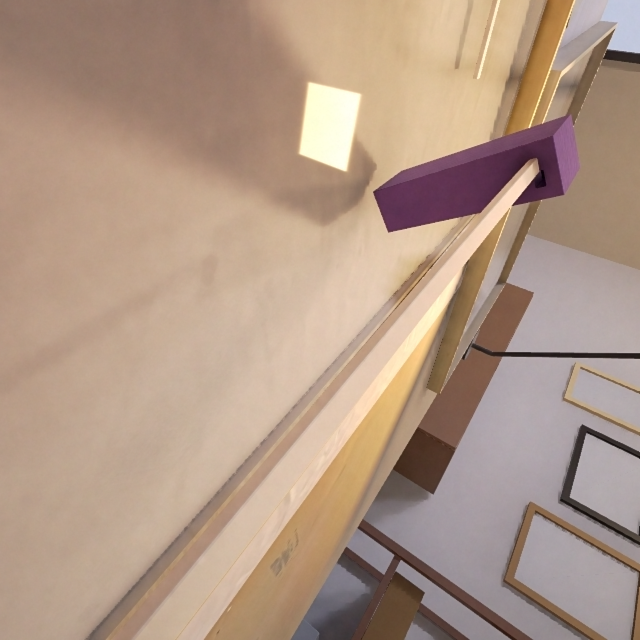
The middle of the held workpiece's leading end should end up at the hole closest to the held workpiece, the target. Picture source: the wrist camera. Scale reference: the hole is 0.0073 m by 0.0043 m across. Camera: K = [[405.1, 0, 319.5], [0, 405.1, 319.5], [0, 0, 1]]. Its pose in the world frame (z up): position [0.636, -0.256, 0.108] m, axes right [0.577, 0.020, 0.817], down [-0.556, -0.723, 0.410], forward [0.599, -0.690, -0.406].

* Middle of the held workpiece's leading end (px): (534, 165)
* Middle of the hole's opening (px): (539, 179)
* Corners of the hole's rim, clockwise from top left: (532, 172), (543, 169), (546, 186), (535, 188)
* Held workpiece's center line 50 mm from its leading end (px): (496, 211)
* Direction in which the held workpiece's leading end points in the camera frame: [0.58, -0.55, 0.61]
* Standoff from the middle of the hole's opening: 1.4 mm
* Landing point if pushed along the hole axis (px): (534, 164)
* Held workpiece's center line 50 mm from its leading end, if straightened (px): (496, 213)
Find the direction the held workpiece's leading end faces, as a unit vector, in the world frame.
[1.00, -0.01, 0.00]
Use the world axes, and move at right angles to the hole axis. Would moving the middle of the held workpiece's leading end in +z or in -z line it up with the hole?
+z
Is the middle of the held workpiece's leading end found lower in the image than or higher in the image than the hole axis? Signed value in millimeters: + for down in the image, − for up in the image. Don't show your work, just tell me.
-5.3
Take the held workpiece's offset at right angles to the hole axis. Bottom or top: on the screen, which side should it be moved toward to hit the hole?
bottom
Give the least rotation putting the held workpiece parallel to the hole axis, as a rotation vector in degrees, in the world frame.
[0, 0, 1]
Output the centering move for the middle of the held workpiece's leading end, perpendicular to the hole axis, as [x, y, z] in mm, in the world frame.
[0.0, -5.3, 3.8]
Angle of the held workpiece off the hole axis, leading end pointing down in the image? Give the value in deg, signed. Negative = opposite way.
1
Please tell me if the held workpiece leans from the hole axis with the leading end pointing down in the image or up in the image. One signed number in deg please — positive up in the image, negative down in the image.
-1
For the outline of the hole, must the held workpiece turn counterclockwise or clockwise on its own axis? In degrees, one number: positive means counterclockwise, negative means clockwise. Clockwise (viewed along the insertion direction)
1
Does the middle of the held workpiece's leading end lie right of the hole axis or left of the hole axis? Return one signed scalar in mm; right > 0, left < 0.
-3.7
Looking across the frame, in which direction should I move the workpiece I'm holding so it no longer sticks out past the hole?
To the right.
